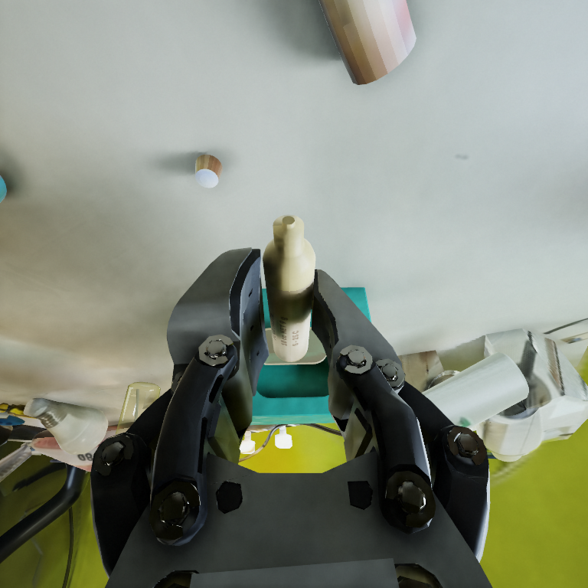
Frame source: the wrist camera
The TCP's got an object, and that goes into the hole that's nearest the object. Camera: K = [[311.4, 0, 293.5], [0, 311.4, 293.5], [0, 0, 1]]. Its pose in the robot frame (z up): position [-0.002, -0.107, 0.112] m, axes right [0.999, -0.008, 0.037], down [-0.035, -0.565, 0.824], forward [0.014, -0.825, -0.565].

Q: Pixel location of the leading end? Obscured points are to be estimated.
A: [290, 346]
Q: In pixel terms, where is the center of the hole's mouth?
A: [295, 374]
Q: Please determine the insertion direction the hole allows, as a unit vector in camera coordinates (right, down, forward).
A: [0.00, 0.57, 0.82]
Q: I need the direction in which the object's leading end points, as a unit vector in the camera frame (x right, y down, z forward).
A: [0.00, 0.57, 0.82]
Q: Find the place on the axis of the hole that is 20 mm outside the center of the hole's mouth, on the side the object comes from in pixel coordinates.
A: [295, 358]
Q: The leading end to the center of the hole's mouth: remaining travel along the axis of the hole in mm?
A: 1.0 mm
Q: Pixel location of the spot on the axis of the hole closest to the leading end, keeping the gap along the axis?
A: [295, 373]
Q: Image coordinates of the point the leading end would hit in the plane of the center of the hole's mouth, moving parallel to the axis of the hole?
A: [290, 347]
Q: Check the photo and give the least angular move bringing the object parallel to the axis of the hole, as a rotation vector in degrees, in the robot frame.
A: [0, 0, 0]
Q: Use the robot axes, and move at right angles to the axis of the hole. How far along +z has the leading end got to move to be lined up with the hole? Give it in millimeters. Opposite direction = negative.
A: 14.9
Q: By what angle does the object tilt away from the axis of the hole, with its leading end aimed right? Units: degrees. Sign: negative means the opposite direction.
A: 0
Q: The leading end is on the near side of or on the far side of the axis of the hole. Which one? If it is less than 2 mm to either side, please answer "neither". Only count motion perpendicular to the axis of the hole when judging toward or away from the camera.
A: Far side
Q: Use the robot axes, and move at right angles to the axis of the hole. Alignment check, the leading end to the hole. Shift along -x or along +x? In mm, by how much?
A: +x, 2.0 mm
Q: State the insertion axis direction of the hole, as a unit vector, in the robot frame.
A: [-0.01, -1.00, 0.00]
